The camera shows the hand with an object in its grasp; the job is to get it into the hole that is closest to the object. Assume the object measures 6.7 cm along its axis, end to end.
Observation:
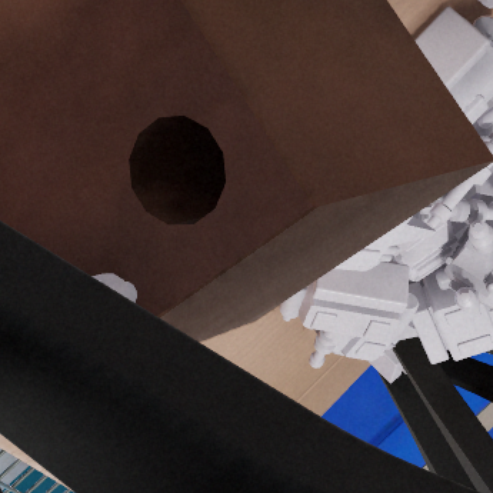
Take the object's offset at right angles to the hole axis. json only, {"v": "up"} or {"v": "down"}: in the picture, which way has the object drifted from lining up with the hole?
{"v": "down"}
